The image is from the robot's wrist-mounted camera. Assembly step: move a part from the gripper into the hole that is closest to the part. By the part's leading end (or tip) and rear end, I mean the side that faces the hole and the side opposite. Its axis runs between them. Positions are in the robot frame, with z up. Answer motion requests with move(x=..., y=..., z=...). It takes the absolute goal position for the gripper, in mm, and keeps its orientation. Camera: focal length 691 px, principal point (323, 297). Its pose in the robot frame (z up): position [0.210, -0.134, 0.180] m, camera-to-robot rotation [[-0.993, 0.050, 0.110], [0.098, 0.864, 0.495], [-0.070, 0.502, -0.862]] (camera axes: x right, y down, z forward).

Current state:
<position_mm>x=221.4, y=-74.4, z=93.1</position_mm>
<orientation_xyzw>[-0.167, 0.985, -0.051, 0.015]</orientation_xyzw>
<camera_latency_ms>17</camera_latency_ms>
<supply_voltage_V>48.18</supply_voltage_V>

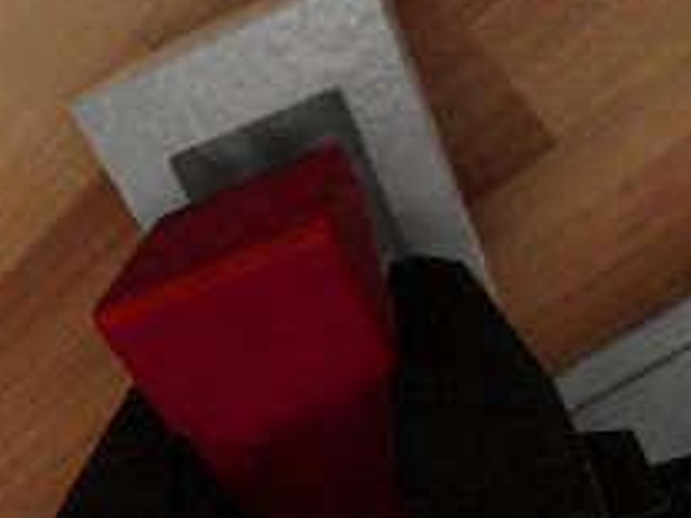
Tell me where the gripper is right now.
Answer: x=221.4, y=-74.4, z=93.1

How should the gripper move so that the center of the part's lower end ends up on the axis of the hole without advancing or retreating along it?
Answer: move(x=222.9, y=-77.2, z=93.1)
